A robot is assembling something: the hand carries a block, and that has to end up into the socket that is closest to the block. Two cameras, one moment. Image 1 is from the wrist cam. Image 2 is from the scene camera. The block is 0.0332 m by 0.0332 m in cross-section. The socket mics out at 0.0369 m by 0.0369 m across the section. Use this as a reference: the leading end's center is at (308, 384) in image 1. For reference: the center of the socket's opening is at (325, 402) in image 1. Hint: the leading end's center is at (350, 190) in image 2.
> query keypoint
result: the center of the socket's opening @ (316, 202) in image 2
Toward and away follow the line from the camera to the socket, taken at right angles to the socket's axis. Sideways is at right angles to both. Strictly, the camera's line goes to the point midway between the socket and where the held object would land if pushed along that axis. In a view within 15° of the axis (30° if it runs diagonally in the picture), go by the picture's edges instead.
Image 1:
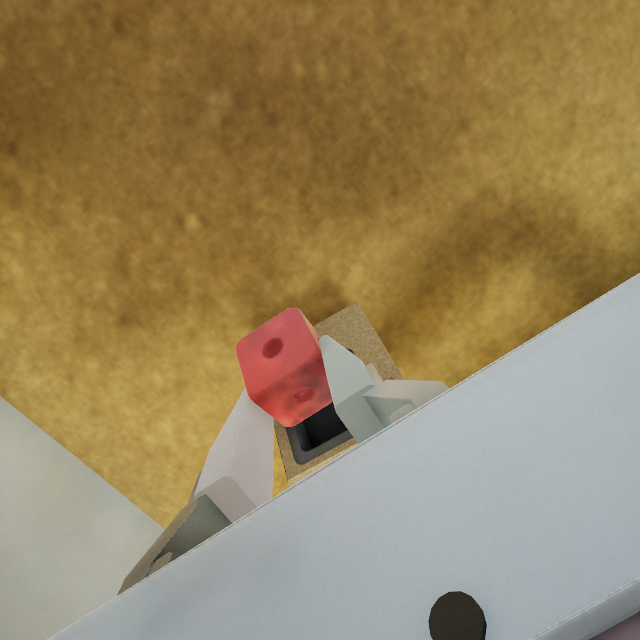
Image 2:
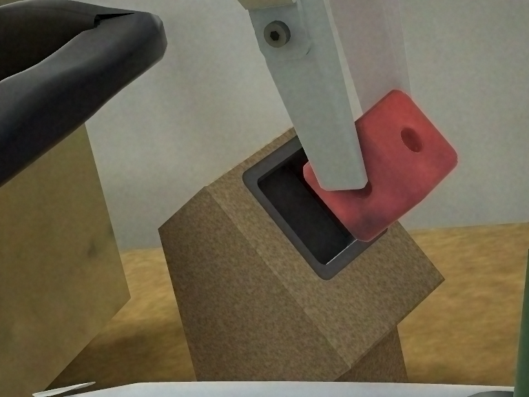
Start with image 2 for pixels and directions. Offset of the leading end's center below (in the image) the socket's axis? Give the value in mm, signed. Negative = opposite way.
4.0

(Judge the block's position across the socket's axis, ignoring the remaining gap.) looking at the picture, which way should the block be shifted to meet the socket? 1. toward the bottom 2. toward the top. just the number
2

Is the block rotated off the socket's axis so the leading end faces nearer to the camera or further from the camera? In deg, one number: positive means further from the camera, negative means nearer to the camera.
-1

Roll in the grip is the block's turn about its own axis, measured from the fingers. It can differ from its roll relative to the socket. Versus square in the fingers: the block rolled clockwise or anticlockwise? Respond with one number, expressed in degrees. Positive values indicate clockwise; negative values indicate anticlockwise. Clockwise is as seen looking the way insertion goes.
0

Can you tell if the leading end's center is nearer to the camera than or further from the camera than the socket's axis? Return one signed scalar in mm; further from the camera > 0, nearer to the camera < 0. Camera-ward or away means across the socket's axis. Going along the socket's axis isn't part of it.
1.6

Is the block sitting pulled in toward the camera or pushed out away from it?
Pushed out away from the camera, 1.6 mm.

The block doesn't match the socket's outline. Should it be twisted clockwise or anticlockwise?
clockwise

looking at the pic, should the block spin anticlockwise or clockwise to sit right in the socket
clockwise

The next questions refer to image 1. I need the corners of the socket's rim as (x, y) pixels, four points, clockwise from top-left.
(283, 391), (345, 356), (374, 415), (302, 454)

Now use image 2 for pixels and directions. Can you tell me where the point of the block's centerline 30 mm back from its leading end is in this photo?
(406, 144)

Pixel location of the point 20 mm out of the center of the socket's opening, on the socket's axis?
(351, 173)

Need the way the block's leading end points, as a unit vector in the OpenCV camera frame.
[-0.58, 0.50, 0.65]

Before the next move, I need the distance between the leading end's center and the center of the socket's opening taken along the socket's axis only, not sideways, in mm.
13.4 mm

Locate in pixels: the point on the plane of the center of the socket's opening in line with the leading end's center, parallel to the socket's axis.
(326, 209)

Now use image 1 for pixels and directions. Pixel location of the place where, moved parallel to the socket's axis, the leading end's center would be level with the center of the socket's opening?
(319, 397)
